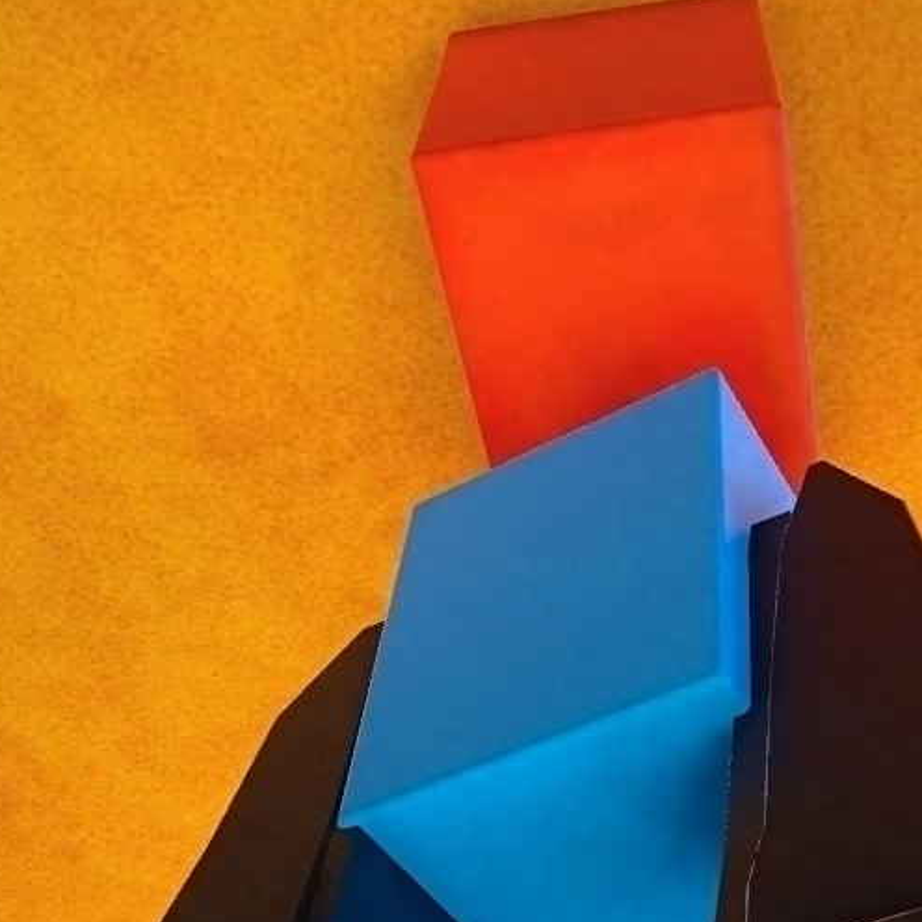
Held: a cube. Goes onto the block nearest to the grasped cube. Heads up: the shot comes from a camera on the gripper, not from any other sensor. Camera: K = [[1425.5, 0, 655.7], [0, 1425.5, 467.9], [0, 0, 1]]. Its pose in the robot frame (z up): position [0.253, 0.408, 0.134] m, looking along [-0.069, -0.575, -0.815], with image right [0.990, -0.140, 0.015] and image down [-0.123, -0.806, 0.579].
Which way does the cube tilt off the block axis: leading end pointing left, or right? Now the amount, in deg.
2° right

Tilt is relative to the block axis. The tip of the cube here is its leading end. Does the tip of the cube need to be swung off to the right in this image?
No.

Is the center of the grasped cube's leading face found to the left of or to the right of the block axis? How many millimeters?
0 mm
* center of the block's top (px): x=648, y=443

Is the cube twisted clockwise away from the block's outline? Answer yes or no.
No

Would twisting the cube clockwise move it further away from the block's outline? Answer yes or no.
No

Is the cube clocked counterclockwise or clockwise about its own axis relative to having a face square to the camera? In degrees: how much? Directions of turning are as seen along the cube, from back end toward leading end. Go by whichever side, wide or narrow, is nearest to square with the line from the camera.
29° counterclockwise
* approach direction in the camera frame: [-0.02, -0.58, 0.82]
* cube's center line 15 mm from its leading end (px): x=647, y=720

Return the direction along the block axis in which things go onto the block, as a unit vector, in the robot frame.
[0.00, 0.00, -1.00]

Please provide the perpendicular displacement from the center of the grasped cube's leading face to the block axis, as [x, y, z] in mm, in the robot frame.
[0.0, 0.0, 0.0]
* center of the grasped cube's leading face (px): x=651, y=573

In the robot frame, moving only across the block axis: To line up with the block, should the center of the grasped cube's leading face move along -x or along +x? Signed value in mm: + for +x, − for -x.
0
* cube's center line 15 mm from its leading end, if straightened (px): x=654, y=713
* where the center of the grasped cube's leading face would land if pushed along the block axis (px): x=649, y=443

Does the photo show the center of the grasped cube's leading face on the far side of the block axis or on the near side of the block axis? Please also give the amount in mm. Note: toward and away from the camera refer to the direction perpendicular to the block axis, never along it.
0 mm
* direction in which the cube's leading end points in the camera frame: [0.02, -0.62, 0.79]

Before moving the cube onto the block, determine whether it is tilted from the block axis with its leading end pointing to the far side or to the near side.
near side

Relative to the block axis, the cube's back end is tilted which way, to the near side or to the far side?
far side

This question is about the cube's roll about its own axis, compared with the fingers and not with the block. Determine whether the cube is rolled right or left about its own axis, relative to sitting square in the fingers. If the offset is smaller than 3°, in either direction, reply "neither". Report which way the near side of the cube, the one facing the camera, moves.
neither
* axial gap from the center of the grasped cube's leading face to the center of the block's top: 18 mm
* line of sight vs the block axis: 34°
